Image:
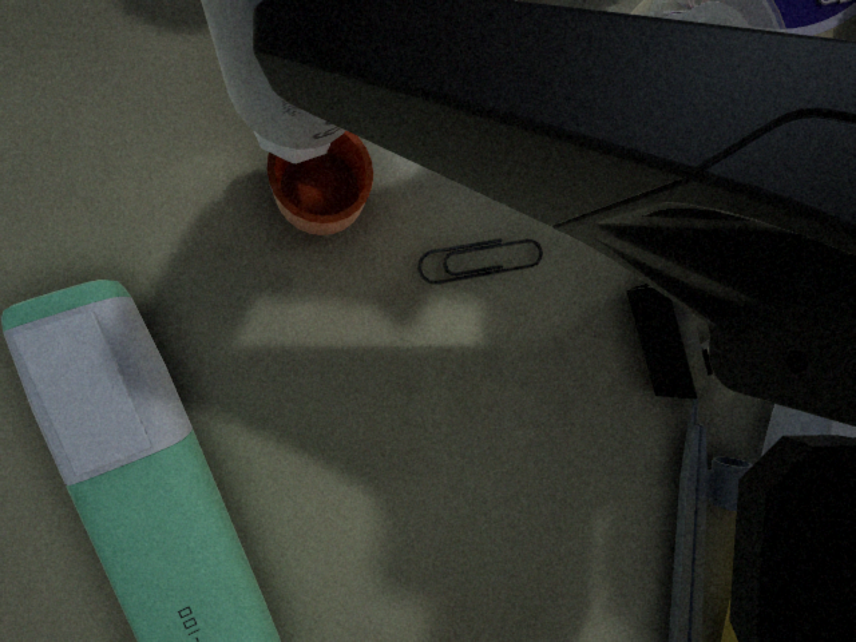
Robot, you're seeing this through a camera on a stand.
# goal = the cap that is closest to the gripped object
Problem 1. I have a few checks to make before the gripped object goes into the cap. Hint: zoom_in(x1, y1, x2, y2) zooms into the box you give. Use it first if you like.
zoom_in(120, 0, 420, 300)
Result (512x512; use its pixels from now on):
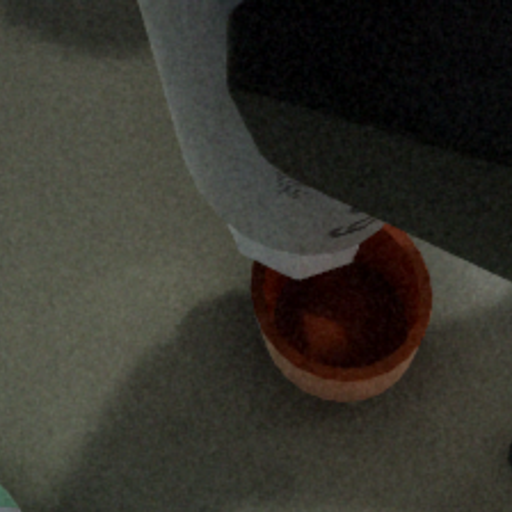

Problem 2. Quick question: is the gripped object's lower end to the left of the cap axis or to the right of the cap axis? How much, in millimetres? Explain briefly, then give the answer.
Leading end at (296, 202), cap at (343, 292)
Gap along the axis ≈ 5.8 mm
Pushed straight in, it lands at (298, 221)
Its miss has a component of 43.3 px to the left
Scale that way ≈ 8.64 px/mm
Offset = 43.3 / 8.64 = 5.0 mm
Final answer: 5.0 mm left

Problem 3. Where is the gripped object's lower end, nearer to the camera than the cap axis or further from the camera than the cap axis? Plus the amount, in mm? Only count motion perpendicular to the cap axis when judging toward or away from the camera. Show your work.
Leading end at (296, 202), cap at (343, 292)
Gap along the axis ≈ 5.8 mm
Pushed straight in, it lands at (298, 221)
Its miss has a component of 68.8 px further from the camera
Scale that way ≈ 8.5 px/mm
Offset = 68.8 / 8.5 = 8.1 mm
Final answer: 8.1 mm further

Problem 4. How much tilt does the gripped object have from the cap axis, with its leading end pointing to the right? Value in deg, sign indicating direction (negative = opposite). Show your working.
Leading end at (296, 202)
10 mm back along its center line: (298, 168)
If it were straight, that would be at (291, 164)
The difference has a component of 5.9 px to the right
At about 10.45 px/mm, that's 5.9 / 10.45 = 0.6 mm
Its back end leans asin(0.6 / 10) = 3° that way, so its leading end points to the left
Final answer: -3
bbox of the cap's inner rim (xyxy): [263, 214, 420, 369]
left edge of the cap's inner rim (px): (263, 289)
